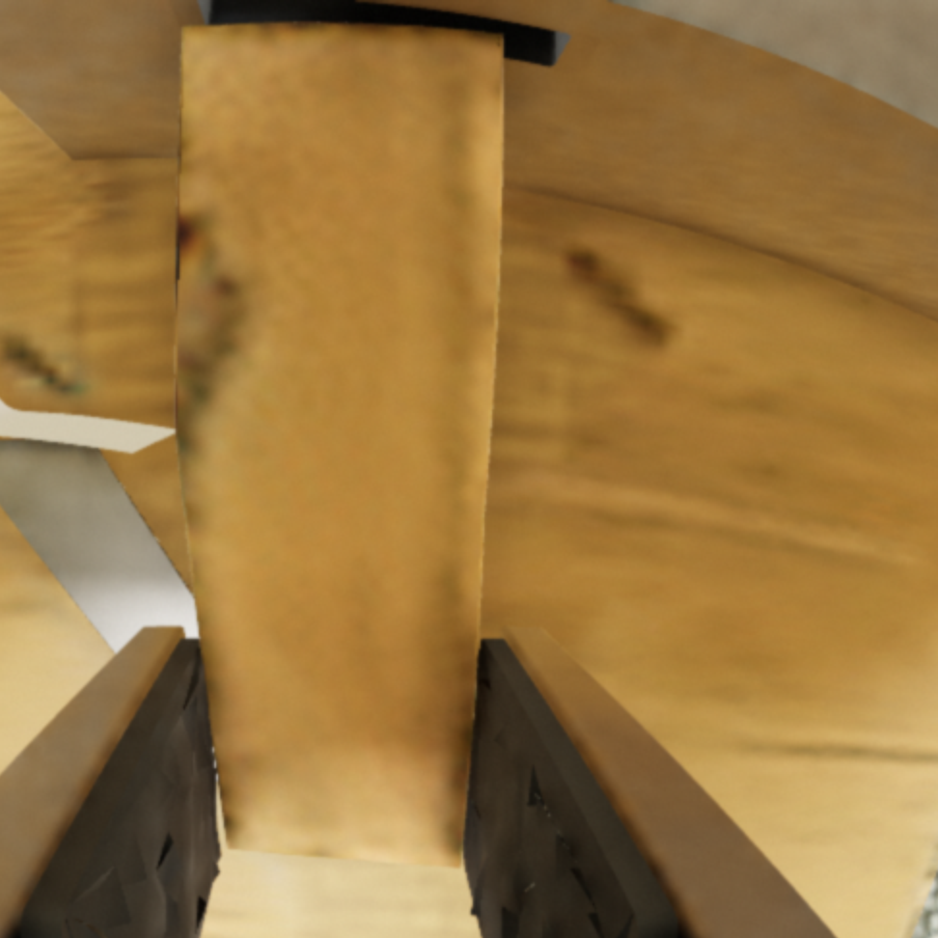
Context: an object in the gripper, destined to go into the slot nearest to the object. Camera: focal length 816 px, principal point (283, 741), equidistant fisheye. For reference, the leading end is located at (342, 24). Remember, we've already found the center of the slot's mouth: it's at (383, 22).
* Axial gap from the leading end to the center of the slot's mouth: 1.0 mm
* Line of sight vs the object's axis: 67.4°
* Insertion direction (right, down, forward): [0.09, -0.93, -0.36]
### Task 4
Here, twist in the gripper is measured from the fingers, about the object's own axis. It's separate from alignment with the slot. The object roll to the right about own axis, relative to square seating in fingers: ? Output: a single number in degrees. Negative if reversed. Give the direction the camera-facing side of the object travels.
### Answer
-0.4
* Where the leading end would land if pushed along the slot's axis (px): (343, 15)
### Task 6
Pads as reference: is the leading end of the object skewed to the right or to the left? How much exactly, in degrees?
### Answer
0.9° right
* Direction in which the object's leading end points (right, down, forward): [-0.01, -0.89, -0.47]
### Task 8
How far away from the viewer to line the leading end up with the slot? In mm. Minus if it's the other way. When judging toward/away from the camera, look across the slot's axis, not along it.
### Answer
0.5
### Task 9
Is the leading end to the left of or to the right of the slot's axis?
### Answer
Left
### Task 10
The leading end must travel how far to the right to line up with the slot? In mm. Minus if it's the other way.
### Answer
3.2
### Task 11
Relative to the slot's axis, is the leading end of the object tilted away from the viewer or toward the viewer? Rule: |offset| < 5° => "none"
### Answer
Toward
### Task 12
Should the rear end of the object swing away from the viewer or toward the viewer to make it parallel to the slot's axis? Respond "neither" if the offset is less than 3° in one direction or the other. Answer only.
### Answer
Toward
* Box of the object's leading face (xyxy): [180, 25, 503, 39]
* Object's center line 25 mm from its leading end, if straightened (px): (313, 309)
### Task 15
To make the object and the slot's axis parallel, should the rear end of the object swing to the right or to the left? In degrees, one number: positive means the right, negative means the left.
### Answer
-5.6
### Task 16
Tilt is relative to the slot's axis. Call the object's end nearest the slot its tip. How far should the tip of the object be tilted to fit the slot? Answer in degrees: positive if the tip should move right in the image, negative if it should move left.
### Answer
+5.6°
